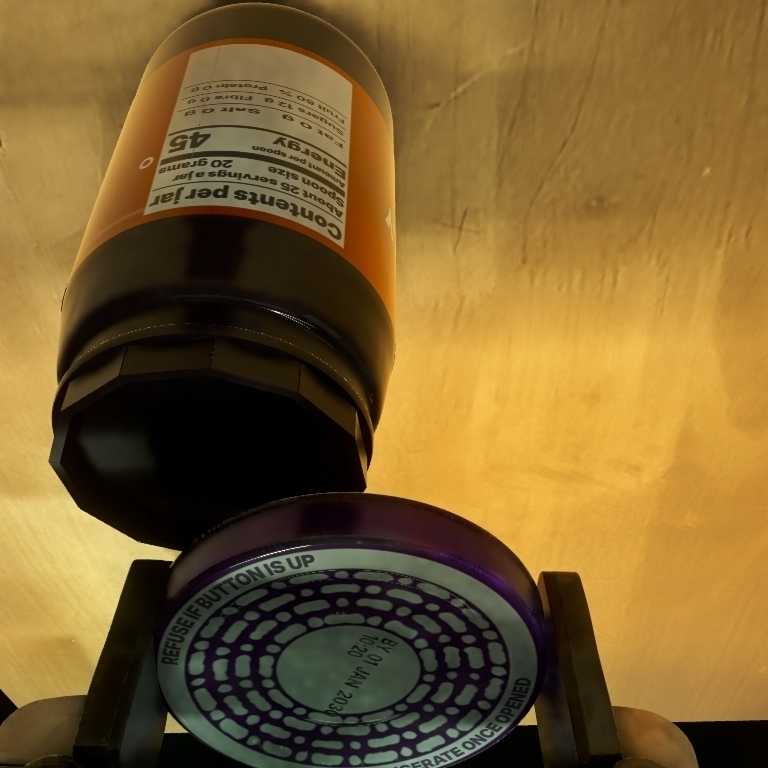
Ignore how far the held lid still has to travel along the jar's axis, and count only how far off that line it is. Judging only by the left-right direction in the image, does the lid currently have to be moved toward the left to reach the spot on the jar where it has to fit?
Yes

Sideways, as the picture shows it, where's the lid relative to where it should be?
Too far right

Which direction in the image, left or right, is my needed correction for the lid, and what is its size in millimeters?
Left, 27.7 mm

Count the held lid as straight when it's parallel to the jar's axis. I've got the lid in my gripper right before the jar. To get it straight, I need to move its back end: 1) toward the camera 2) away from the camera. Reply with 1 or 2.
2

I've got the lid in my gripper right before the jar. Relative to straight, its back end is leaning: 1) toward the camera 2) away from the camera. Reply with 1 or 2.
1

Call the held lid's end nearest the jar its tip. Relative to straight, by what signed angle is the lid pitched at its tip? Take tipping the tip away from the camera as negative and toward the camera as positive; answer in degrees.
-11°

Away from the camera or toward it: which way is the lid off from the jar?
away

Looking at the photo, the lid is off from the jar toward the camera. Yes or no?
No
